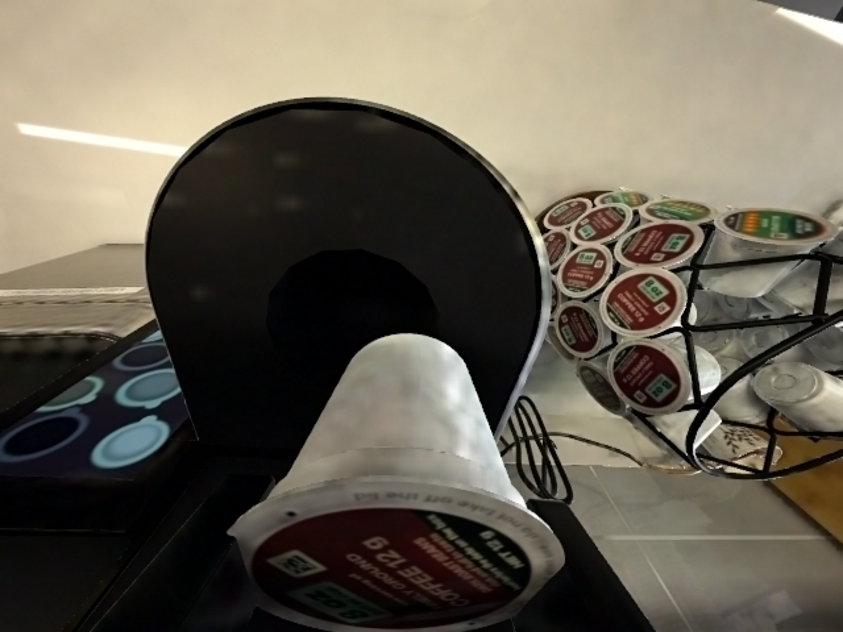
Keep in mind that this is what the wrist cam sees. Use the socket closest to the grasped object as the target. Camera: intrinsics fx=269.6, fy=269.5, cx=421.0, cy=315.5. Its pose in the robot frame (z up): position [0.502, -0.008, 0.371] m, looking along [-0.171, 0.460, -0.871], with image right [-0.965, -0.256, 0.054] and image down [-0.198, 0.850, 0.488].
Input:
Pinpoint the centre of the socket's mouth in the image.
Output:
[356, 332]
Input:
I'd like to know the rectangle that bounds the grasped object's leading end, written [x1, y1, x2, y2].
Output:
[348, 331, 466, 422]
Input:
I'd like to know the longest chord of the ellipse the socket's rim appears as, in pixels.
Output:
175 px
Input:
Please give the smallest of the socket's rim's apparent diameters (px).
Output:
143 px
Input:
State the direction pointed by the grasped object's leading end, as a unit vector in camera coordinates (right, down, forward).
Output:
[0.00, -0.46, 0.89]
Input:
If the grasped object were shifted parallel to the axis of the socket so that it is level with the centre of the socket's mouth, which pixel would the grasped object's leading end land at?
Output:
[407, 352]
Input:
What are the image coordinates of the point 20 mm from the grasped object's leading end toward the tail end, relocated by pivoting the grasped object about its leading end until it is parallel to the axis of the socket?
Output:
[408, 440]
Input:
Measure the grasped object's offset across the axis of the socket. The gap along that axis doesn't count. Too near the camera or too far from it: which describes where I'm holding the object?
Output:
Too far from it.
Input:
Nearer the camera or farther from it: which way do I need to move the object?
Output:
Nearer the camera.
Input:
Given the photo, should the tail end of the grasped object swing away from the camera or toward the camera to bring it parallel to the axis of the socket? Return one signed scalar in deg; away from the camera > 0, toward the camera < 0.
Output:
1
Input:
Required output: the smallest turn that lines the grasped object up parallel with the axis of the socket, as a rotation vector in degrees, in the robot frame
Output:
[-1, -4, 0]
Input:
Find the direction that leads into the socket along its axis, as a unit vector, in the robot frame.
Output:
[0.00, 0.00, -1.00]
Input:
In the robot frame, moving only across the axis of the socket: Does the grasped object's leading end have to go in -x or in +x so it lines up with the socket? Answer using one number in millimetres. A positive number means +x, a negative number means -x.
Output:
18.1
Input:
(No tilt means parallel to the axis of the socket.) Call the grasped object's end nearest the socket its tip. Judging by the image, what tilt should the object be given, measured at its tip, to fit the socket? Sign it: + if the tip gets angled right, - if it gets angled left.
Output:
-4°
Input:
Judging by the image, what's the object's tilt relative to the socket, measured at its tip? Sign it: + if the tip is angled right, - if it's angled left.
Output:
4°
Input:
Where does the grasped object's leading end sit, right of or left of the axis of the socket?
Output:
right
